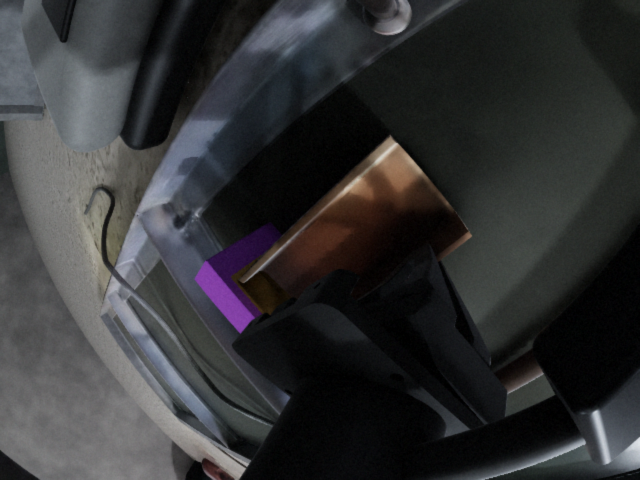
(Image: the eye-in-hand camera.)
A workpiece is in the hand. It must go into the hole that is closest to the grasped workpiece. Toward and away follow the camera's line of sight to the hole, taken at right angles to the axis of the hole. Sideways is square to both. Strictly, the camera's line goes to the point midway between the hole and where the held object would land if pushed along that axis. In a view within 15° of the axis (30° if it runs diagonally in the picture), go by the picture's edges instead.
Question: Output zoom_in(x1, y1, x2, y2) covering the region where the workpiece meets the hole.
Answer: zoom_in(170, 150, 500, 480)
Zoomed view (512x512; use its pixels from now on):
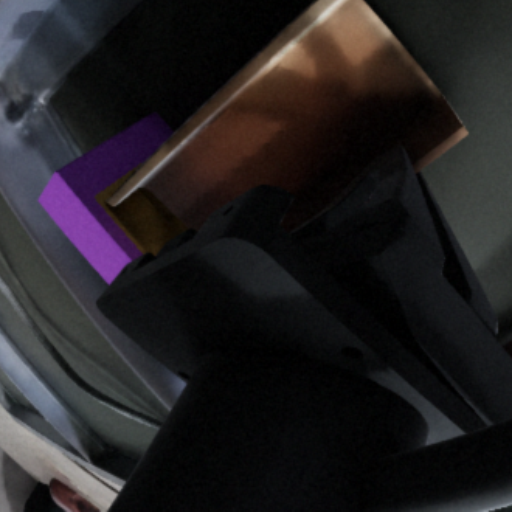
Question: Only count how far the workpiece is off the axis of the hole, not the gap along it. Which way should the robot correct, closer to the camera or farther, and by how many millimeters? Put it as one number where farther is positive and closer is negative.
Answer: +5 mm
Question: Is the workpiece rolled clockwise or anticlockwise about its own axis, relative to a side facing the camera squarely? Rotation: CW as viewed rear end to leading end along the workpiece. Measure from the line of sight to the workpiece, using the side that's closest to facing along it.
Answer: anticlockwise
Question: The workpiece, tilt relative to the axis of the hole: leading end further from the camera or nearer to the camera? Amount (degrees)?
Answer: nearer, 12.4 deg
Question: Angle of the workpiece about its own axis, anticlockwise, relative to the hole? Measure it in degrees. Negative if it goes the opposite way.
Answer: +8.0
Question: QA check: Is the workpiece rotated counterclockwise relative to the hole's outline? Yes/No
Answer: Yes
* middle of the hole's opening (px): x=171, y=239
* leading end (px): x=175, y=235
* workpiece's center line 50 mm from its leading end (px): x=252, y=174
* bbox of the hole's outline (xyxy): [103, 171, 234, 311]
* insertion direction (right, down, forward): [-0.59, 0.53, 0.61]
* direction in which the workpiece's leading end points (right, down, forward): [-0.68, 0.59, 0.43]
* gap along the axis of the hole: 10 mm
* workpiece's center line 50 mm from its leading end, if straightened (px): x=240, y=184
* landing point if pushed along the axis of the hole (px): x=164, y=244
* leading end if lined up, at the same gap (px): x=182, y=231
